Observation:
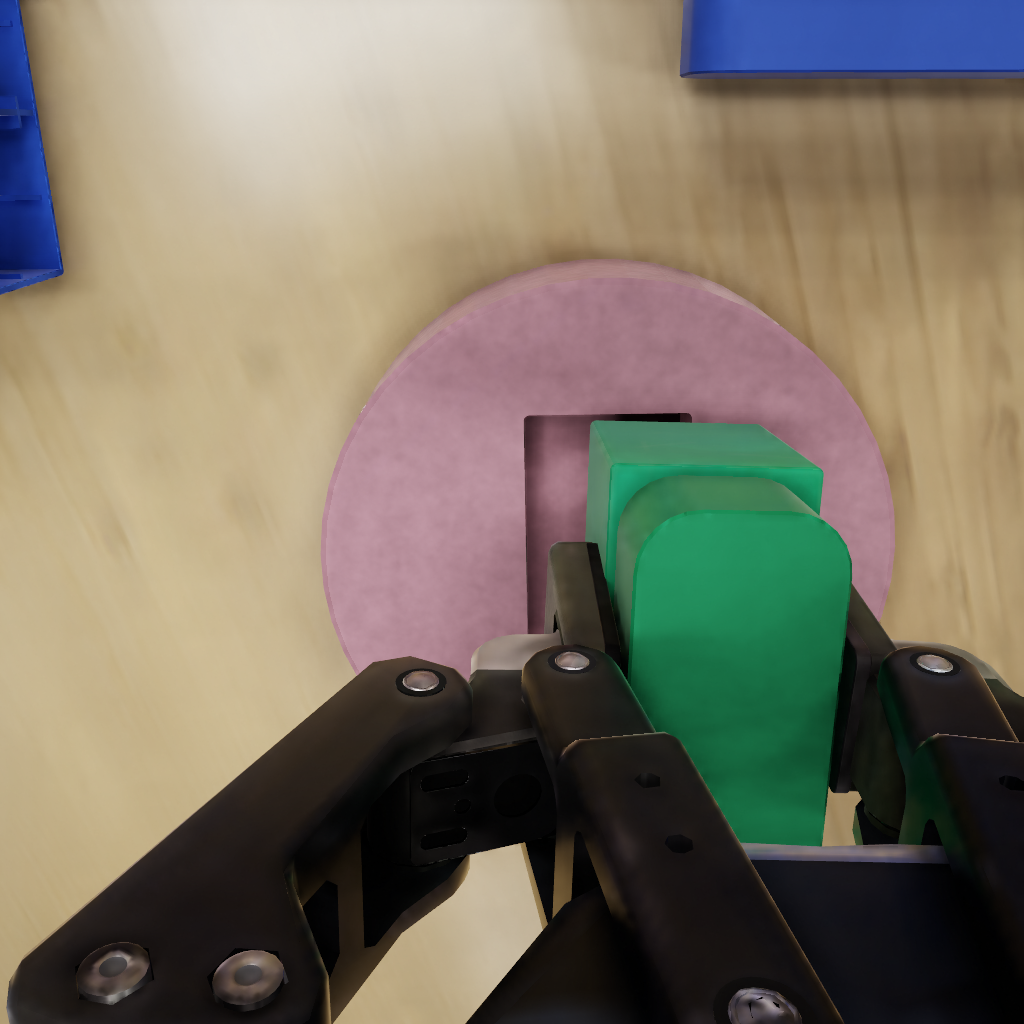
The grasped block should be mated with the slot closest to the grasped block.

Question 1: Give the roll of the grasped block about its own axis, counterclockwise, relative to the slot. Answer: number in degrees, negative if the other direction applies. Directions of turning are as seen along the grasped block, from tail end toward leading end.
-2.6
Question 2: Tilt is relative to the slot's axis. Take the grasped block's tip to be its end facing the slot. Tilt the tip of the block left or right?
Right
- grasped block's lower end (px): (666,588)
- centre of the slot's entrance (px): (605,568)
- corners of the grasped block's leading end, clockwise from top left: (590,420), (763,424), (735,742), (576,739)
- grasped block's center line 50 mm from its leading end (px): (719,703)
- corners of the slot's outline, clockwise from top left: (523,415), (692,412), (680,706), (528,708)
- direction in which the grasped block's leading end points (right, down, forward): [0.00, -0.25, 0.97]
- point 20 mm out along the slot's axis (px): (613,613)
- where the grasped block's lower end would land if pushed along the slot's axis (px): (658,561)
